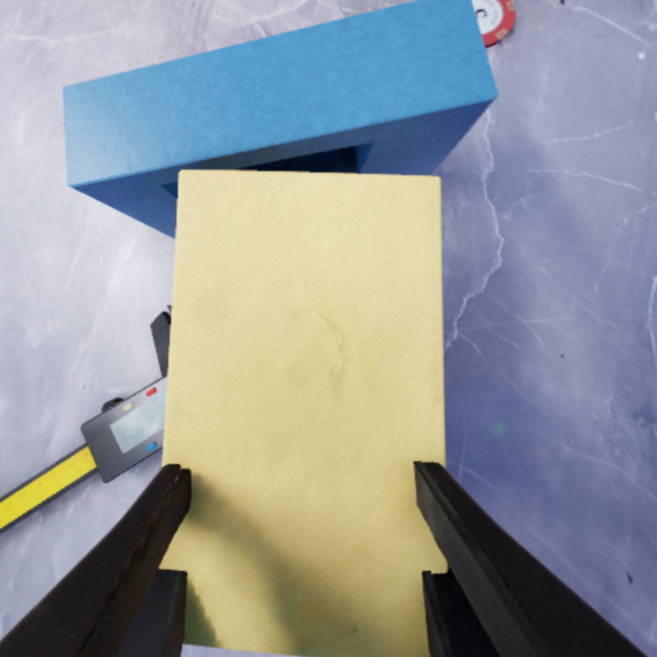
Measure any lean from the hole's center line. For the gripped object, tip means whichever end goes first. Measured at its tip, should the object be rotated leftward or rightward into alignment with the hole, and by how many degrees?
Leftward, 11°
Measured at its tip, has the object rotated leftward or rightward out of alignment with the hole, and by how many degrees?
Rightward, 11°
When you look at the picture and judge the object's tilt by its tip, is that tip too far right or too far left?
The tip is too far right.
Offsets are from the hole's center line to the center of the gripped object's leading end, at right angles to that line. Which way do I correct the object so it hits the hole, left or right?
left
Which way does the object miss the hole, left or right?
right
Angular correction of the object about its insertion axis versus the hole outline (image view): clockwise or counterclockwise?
counterclockwise
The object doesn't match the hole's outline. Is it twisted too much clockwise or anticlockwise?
clockwise
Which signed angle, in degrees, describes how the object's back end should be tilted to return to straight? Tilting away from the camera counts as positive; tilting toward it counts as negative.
-3°
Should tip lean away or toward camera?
away
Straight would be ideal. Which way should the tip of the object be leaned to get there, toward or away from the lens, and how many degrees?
Away from the lens, 3°
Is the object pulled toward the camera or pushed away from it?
pulled
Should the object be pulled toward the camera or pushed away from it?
pushed
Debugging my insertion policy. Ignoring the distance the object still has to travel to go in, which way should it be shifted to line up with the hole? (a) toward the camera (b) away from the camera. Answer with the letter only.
b
